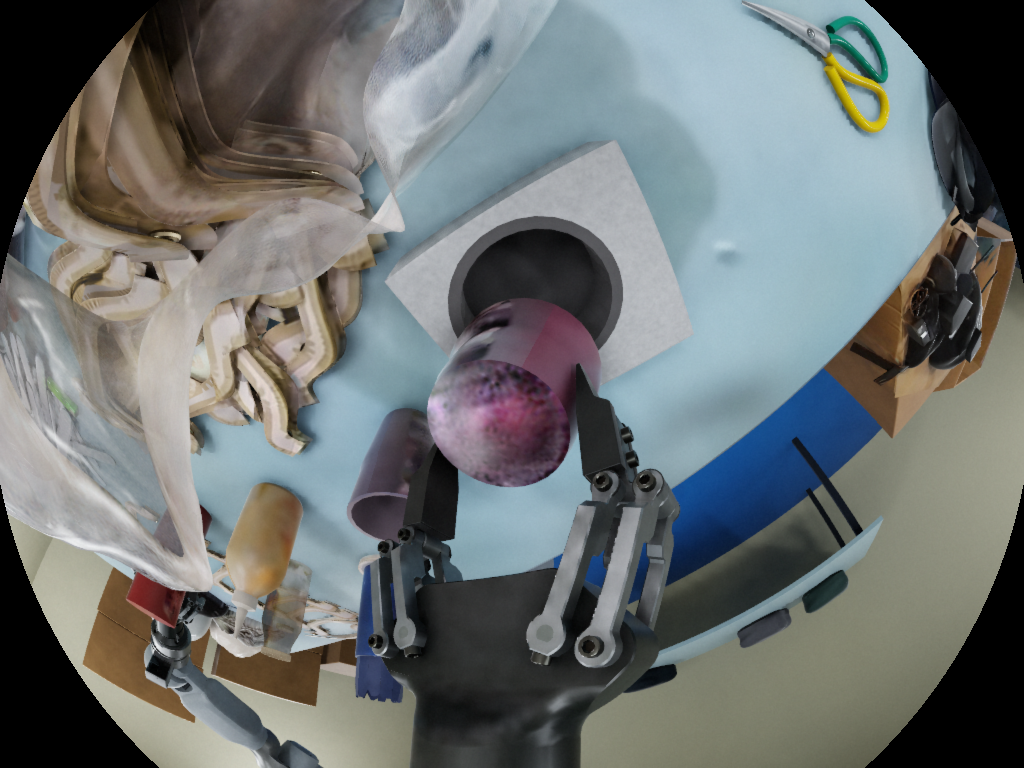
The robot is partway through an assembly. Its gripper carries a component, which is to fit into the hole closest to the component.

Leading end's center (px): [526, 371]
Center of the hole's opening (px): [538, 305]
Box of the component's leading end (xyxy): [457, 298, 601, 434]
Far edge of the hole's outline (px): [554, 366]
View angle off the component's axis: 26 deg
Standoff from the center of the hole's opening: 15.9 mm
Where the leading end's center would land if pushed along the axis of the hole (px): [523, 356]
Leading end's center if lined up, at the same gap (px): [543, 317]
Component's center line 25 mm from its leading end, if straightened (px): [532, 399]
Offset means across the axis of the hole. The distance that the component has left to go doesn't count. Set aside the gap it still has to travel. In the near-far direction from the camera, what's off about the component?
It's too far from the camera.
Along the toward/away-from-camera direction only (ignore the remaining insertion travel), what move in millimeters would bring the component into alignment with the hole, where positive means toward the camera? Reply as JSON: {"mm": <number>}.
{"mm": 29.4}
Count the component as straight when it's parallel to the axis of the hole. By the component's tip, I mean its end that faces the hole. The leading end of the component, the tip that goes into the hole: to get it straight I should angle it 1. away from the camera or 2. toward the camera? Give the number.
2
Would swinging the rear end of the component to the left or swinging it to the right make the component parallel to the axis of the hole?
Right
